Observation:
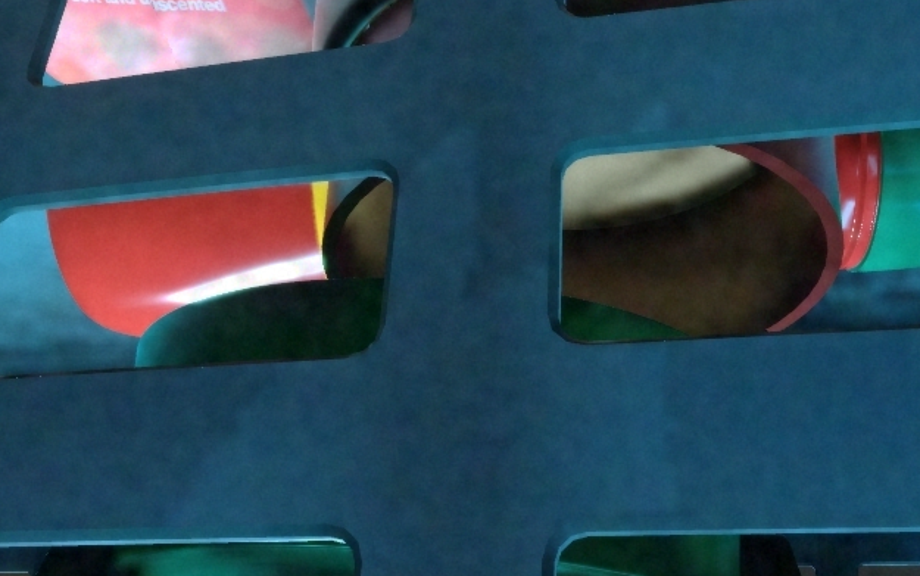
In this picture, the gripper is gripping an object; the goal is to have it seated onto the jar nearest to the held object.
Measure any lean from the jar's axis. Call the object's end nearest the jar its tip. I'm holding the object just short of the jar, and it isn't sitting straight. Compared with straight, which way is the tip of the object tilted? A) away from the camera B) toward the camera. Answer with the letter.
B
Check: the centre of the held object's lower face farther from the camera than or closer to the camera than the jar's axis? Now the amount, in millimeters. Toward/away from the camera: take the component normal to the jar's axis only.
2.9 mm farther
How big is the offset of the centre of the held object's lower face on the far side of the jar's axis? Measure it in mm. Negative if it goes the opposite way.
+2.9
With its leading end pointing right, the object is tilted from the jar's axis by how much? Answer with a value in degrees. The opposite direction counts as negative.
+1.1
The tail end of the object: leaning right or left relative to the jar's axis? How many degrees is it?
1.1 degrees left
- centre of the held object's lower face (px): (434, 388)
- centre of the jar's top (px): (574, 273)
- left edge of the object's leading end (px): (148, 374)
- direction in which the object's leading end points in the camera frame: [0.08, -0.95, 0.30]
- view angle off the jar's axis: 60.4 degrees
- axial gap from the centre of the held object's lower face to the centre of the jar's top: 13.9 mm
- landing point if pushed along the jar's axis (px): (440, 282)
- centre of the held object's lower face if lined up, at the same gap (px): (574, 382)
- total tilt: 7.2 degrees
